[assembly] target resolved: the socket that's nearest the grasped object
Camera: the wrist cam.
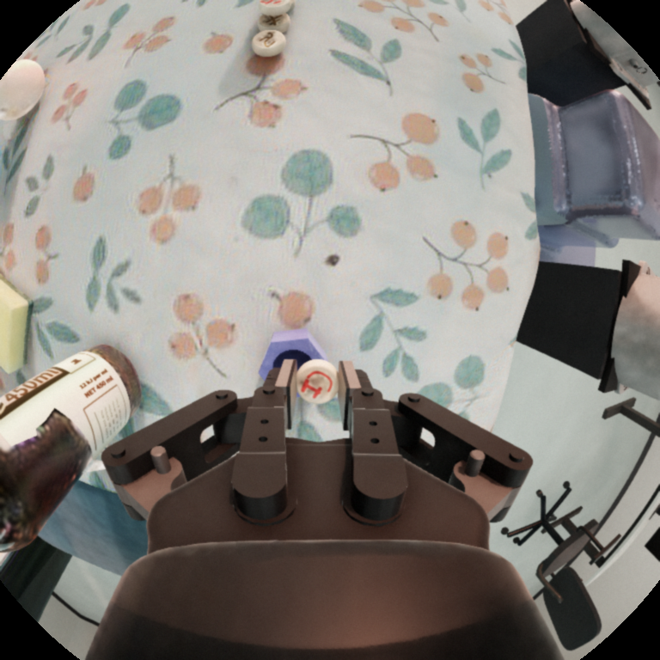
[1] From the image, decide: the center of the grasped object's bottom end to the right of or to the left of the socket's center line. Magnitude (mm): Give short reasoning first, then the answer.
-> Leading end at (317, 378), socket at (293, 369)
Gap along the axis ≈ 12.5 mm
Pushed straight in, it lands at (316, 369)
Its miss has a component of 22.8 px right
Scale that way ≈ 1.66 px/mm
Offset = 22.8 / 1.66 = 13.7 mm
Final answer: right, 13.7 mm
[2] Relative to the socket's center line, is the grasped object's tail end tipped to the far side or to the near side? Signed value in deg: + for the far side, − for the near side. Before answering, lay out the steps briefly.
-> If it were straight, the grasped object would be seen about 24° from end-on
It's seen about 24° from end-on
Its tail end leans 24 - 24 = 0°
Final answer: 0
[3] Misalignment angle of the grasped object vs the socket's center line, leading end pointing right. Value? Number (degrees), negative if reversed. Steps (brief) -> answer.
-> Leading end at (317, 378)
10 mm back along its center line: (317, 385)
If it were straight, that would be at (318, 385)
The difference has a component of 1.5 px left
At about 1.89 px/mm, that's 1.5 / 1.89 = 0.8 mm
Its tail end leans asin(0.8 / 10) = 5° that way, so its leading end points right
Final answer: 5
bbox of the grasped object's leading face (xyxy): [296, 358, 338, 396]
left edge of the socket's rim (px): (272, 371)
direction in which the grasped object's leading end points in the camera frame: [-0.03, -0.24, 0.97]
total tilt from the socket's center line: 5°
